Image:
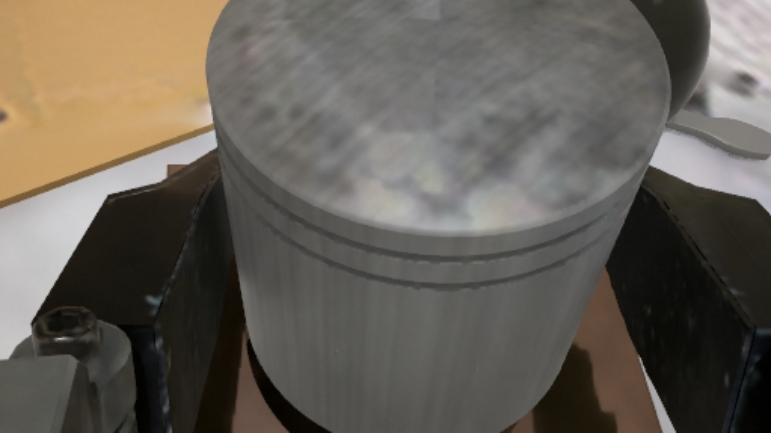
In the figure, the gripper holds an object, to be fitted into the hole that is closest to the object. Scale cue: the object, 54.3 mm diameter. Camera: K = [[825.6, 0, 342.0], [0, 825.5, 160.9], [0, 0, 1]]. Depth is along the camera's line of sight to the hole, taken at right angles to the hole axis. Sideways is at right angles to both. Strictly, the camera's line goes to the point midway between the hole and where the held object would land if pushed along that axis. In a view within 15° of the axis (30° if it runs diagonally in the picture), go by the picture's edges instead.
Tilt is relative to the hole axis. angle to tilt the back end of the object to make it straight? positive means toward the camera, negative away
+2°

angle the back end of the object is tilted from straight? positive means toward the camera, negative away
-2°

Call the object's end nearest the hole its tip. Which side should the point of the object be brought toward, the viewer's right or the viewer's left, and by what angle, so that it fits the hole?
The viewer's left, 9°

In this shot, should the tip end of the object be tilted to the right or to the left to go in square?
It should be tilted to the left.

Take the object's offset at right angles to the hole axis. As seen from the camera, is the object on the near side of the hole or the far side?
near

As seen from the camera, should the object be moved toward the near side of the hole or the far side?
far

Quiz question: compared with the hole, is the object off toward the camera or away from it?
Toward it
